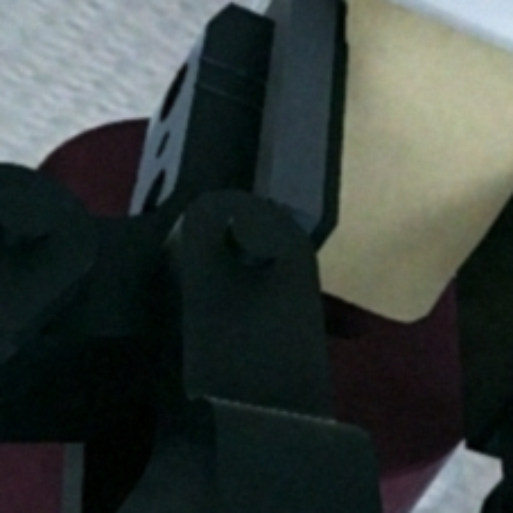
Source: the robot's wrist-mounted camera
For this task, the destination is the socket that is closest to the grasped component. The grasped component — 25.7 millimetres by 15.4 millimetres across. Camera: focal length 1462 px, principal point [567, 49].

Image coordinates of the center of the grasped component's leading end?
[325, 257]
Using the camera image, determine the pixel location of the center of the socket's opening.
[270, 278]
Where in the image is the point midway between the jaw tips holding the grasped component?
[403, 137]
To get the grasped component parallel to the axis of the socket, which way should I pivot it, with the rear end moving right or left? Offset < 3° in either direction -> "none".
none
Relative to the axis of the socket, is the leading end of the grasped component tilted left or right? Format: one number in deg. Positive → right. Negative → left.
-1
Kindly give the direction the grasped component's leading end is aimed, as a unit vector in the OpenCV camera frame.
[-0.52, 0.76, 0.39]
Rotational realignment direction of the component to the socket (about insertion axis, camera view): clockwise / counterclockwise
counterclockwise
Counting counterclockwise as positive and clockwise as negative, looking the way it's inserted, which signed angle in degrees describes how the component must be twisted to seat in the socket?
9°
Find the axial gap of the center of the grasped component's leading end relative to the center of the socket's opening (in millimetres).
14 mm
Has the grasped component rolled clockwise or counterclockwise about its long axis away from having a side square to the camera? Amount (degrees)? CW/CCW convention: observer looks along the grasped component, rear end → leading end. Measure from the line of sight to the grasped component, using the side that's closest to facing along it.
counterclockwise, 19°
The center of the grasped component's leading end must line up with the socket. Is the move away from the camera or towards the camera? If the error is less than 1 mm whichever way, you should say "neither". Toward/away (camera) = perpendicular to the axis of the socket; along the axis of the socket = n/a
away
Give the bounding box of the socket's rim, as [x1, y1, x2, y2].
[167, 210, 374, 345]
